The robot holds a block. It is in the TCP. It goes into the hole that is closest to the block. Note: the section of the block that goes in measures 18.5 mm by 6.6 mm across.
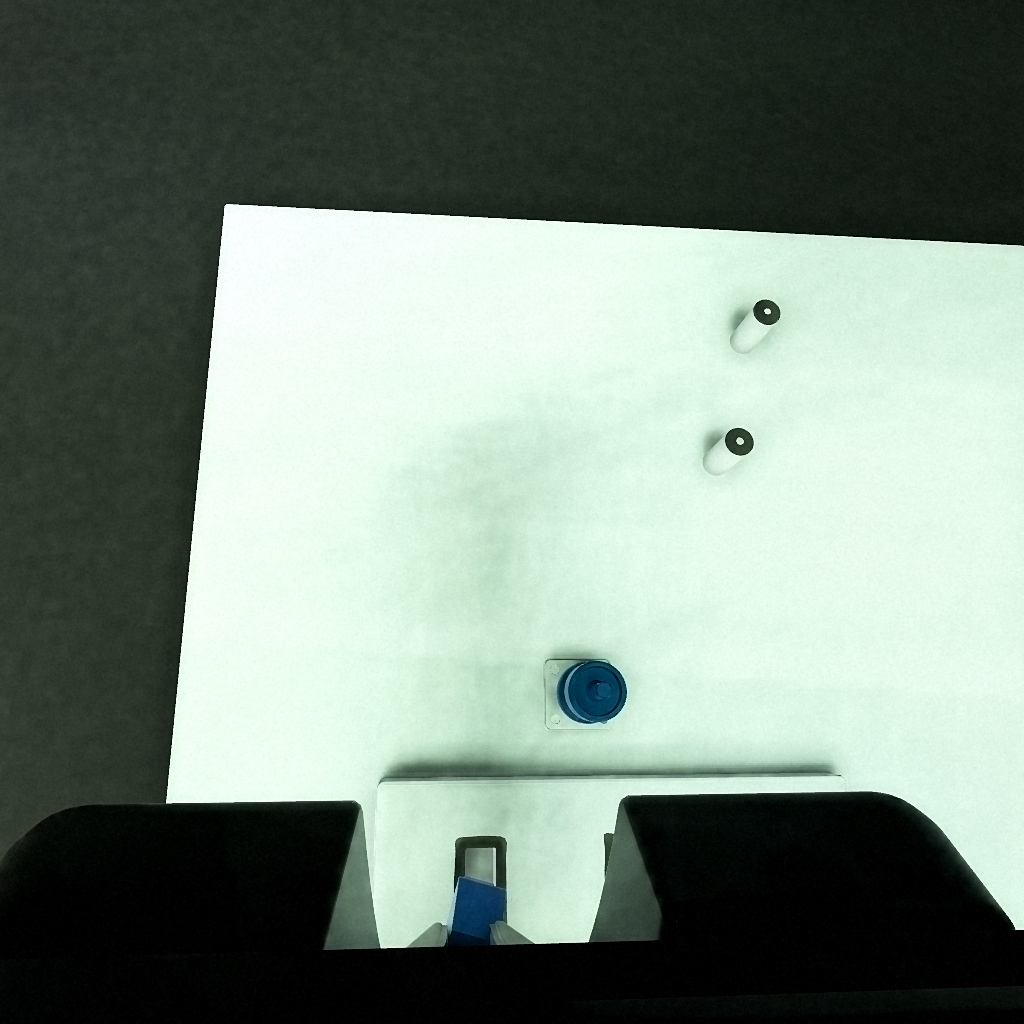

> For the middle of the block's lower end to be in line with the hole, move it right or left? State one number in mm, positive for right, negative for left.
3.9
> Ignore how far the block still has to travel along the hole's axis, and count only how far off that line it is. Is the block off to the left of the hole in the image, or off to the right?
It's off to the left.
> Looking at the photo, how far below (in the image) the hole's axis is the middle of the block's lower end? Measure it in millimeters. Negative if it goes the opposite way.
2.3
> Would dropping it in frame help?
No
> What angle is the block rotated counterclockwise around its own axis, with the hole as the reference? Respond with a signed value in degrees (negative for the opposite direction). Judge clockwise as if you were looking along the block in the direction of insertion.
-15
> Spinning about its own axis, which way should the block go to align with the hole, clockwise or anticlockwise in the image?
It should go anticlockwise.
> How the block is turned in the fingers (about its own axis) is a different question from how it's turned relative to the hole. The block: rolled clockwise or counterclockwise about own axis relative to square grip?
clockwise
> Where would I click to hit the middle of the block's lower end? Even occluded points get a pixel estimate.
[466, 926]
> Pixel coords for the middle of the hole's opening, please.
[480, 892]
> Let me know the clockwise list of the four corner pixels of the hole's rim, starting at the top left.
[464, 848], [496, 847], [496, 938], [463, 939]
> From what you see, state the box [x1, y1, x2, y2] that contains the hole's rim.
[463, 847, 496, 939]
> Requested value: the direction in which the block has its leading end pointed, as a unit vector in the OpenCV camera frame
[-0.07, 0.24, 0.97]
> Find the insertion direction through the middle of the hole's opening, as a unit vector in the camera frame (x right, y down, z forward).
[-0.09, 0.25, 0.96]
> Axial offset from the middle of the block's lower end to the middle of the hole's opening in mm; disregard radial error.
Unclear when looking along the axis: probably 14 to 35 mm. A side view would help.
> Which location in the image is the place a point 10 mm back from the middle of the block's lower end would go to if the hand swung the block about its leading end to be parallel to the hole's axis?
[468, 940]
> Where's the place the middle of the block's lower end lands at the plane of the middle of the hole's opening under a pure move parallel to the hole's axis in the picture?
[463, 903]
